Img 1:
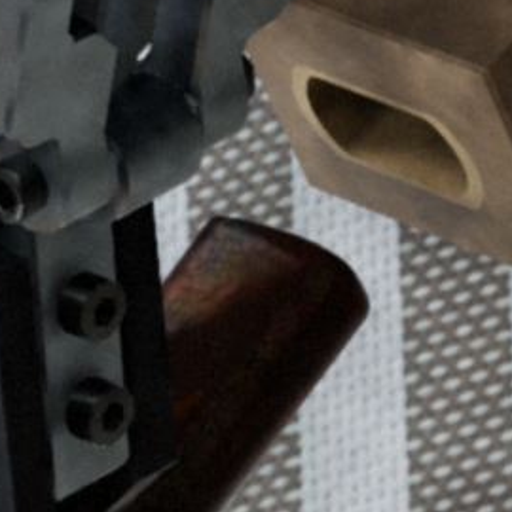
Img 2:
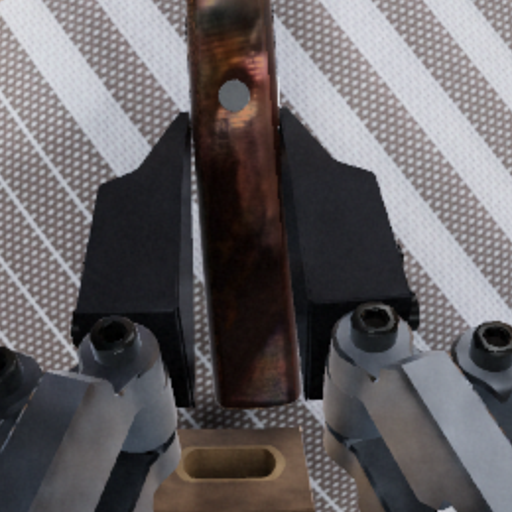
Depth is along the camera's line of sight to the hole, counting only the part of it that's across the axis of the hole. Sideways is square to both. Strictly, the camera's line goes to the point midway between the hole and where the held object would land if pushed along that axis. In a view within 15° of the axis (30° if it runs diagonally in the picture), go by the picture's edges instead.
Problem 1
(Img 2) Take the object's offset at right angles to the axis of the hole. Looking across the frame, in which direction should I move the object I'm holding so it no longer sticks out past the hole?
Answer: To the left.

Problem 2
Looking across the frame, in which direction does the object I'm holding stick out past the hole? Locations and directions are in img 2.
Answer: To the right.

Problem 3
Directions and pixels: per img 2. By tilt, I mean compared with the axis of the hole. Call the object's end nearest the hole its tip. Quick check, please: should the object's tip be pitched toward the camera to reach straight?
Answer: No

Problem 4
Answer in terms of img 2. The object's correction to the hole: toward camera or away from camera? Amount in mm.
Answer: Toward camera, 8.4 mm.

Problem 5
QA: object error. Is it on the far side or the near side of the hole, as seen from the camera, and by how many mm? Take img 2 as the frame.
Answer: Far side, 8.4 mm

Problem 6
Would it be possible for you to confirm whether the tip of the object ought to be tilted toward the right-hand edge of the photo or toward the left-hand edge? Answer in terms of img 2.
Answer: It ought to be tilted toward the left-hand edge.

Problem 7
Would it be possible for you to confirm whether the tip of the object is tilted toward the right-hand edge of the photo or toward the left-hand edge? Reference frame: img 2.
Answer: It is tilted toward the right-hand edge.

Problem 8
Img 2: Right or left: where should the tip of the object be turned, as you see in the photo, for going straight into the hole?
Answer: left
